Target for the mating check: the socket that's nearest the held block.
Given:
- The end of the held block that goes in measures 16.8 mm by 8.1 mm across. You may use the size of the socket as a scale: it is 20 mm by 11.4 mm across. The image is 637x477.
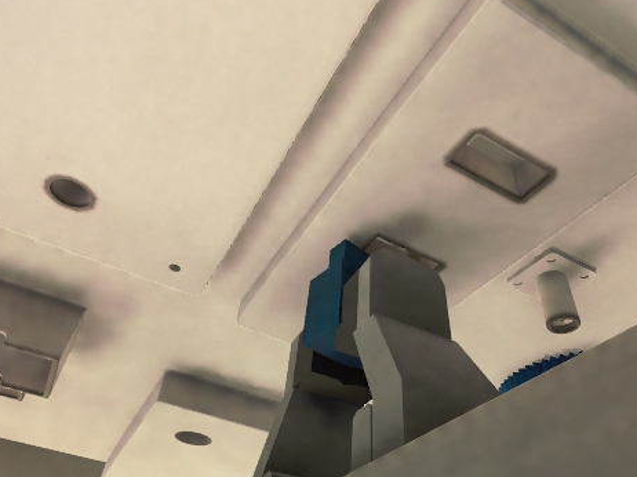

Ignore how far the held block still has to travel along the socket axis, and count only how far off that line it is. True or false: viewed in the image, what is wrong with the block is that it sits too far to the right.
False
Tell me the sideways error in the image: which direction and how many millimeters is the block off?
Left, 10 mm
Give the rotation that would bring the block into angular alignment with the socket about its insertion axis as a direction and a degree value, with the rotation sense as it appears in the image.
anticlockwise 11 deg
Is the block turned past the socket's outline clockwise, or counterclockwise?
clockwise
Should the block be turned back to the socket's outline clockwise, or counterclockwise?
counterclockwise
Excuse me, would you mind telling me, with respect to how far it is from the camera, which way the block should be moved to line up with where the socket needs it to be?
Farther from the camera
